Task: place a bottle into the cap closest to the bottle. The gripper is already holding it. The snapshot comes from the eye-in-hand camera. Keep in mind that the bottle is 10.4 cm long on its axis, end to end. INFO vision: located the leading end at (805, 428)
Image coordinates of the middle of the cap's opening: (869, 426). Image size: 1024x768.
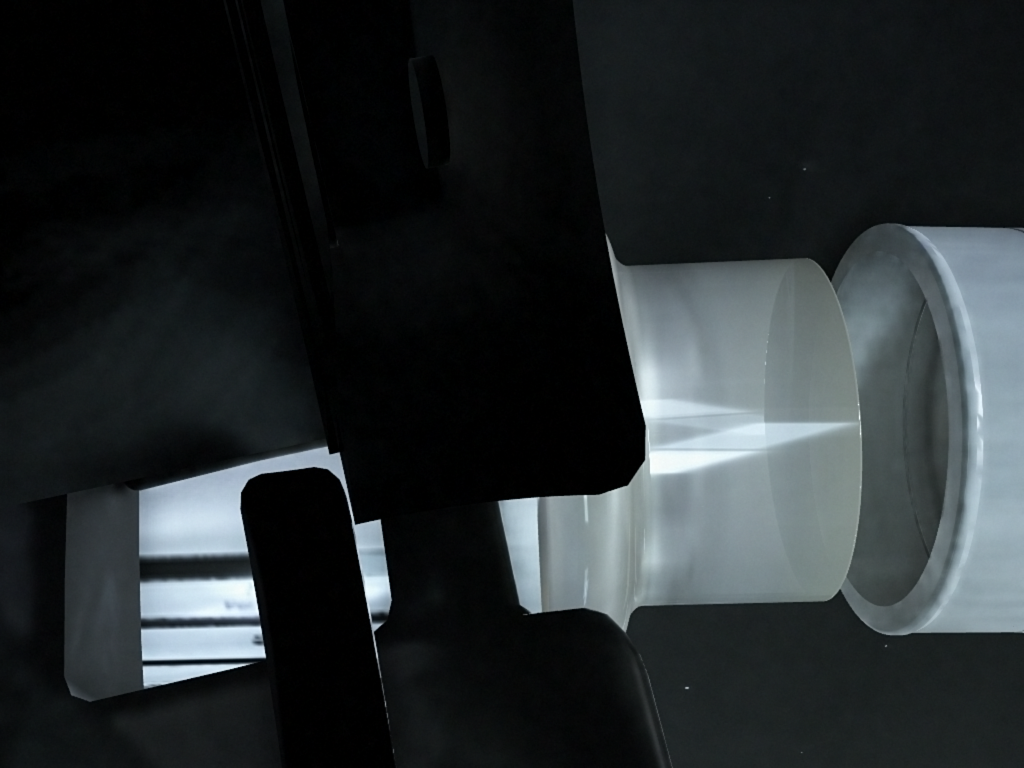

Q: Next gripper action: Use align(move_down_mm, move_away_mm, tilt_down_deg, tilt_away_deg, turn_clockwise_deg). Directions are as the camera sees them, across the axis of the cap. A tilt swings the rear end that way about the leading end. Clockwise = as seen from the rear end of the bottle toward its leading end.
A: align(-0.1, -2.9, -2, -2, 0)
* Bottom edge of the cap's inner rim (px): (872, 604)
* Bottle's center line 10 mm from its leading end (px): (708, 431)
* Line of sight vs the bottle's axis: 75 degrees
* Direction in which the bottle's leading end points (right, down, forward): [1.00, -0.04, -0.05]
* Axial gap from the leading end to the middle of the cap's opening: 5.5 mm
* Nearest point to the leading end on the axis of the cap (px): (814, 426)
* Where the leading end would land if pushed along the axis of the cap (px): (859, 428)
